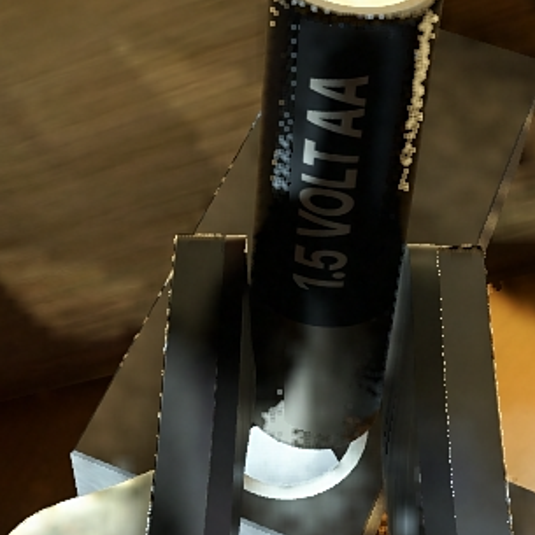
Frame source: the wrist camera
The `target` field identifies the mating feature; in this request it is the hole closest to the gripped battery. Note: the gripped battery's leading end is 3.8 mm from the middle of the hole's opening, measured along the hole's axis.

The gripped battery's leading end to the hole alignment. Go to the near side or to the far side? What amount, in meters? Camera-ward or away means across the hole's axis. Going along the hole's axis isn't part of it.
0.0004 m to the far side

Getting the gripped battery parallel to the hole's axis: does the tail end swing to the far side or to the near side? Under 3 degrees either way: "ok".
near side
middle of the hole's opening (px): [284, 421]
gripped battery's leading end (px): [310, 409]
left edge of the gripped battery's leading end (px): [244, 402]
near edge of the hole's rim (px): [276, 484]
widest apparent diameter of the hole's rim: 139 px
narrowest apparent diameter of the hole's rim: 123 px
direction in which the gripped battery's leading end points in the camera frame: [-0.05, 0.78, 0.63]
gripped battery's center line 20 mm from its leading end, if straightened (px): [323, 304]
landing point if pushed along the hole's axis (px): [307, 427]
